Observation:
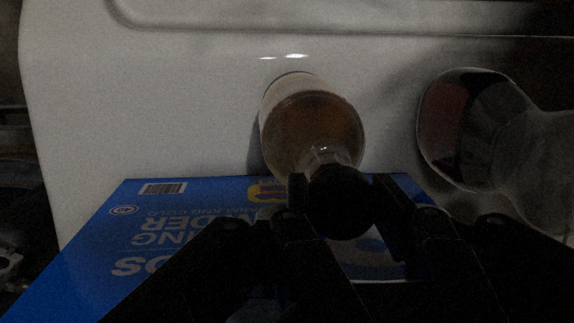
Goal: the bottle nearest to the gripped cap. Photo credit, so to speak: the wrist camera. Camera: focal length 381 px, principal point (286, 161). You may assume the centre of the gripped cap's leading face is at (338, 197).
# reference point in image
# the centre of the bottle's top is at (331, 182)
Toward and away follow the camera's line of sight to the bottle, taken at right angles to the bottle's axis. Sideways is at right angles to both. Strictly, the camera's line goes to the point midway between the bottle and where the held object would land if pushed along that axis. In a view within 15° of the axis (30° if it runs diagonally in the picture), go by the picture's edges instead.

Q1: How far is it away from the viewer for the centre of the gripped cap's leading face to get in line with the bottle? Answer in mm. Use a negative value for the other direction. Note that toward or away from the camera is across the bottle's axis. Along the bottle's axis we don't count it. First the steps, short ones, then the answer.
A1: Leading end at (338, 197), bottle at (331, 182)
Gap along the axis ≈ 21.4 mm
Pushed straight on, it lands at (330, 178)
Its miss has a component of 4.0 px toward the viewer
Scale that way ≈ 1.86 px/mm
Offset = 4.0 / 1.86 = 2.2 mm
Final answer: +2.2
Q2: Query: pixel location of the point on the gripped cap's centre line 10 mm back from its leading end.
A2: (342, 207)
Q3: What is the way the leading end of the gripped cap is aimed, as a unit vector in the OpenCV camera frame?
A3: [-0.05, -0.32, 0.95]
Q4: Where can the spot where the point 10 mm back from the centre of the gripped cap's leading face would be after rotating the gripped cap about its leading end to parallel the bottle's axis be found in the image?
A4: (343, 207)
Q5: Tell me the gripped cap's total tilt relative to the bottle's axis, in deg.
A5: 2°
